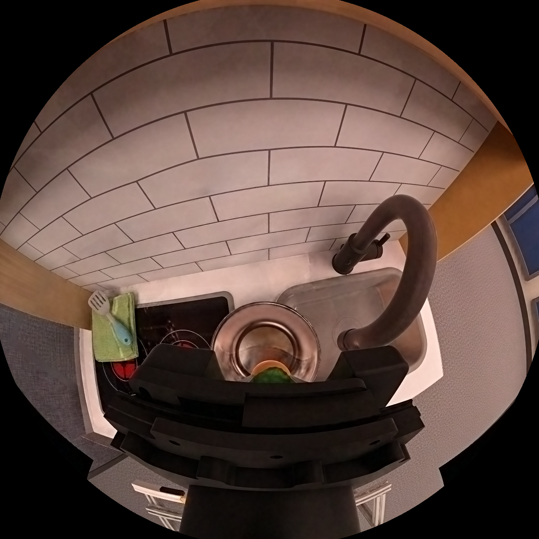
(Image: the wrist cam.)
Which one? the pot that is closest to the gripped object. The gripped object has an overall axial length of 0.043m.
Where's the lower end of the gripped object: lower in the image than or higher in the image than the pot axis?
lower

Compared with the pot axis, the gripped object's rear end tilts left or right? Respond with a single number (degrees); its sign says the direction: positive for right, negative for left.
-1.1
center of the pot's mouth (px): [265, 355]
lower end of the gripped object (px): [270, 378]
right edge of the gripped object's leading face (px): [290, 378]
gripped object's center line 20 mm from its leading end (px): [270, 382]
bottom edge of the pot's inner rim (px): [265, 405]
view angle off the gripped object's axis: 9.3°
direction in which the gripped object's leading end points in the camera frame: [0.01, 0.39, 0.92]

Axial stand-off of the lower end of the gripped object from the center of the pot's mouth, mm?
Unclear when looking along the axis: probably 15 to 37 mm. A look from the side would settle it.
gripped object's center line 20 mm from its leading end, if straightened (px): [271, 382]
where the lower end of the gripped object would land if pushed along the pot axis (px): [270, 375]
